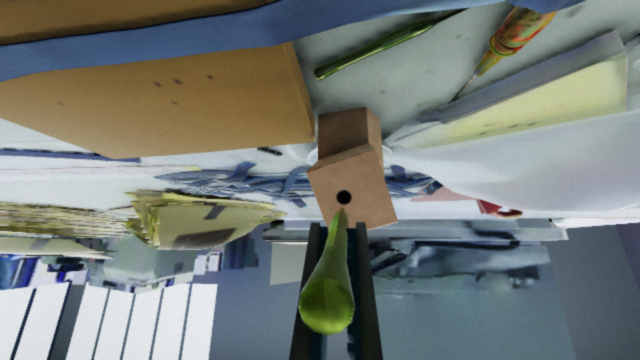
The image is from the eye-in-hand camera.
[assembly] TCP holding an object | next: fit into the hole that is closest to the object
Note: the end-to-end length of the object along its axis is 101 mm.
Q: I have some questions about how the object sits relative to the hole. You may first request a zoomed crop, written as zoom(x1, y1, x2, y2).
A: zoom(290, 160, 390, 260)
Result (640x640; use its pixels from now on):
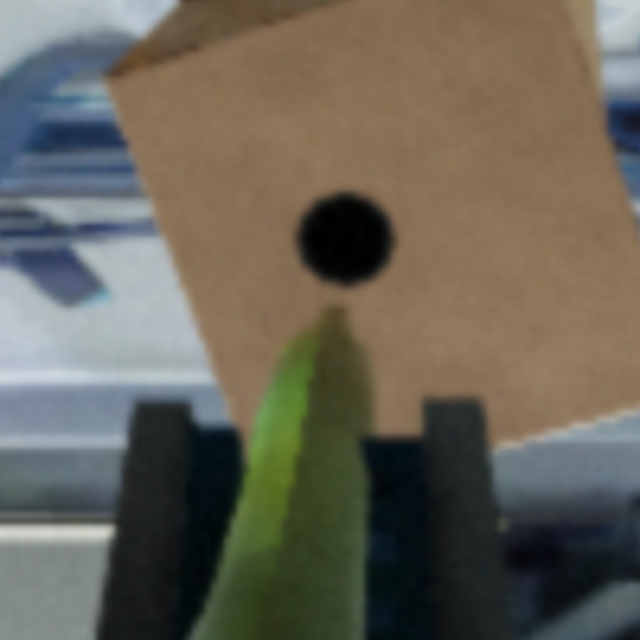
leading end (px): (334, 320)
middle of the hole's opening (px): (345, 239)
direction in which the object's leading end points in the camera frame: [0.13, -0.05, 0.99]
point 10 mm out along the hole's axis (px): (342, 267)
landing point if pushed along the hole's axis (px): (343, 240)
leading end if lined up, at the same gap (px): (336, 318)
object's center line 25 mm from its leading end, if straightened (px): (321, 429)

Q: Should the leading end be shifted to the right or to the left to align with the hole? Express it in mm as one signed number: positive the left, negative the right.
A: 0

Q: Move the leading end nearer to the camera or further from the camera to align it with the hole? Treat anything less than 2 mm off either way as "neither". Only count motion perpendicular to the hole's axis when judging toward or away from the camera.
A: neither

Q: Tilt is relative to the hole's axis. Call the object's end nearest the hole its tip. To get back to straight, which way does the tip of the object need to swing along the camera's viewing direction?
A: Toward the camera

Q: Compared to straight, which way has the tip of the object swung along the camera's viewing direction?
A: Away from the camera
